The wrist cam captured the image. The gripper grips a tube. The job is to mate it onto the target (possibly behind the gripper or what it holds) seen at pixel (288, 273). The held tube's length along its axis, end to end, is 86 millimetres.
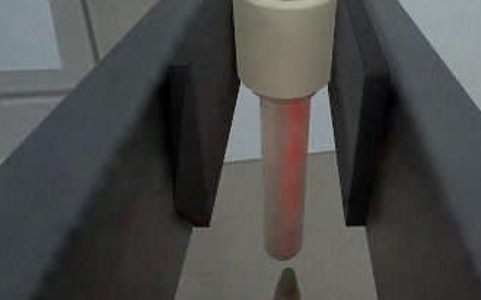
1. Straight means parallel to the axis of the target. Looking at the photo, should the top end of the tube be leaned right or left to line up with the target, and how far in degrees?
Right, 2°
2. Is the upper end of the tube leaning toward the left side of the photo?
Yes
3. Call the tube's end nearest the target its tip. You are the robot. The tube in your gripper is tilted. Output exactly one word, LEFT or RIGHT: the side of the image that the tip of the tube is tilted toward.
RIGHT
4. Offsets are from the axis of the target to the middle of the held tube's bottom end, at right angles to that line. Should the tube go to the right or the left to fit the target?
It should go to the right.
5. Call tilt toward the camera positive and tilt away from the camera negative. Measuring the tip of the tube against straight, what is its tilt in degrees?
-3°
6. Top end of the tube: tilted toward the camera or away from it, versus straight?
Toward
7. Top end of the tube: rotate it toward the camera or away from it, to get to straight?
Away
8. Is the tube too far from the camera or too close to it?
Too far from the camera, by 9 mm.
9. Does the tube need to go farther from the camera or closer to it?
Closer to the camera, by 9 mm.
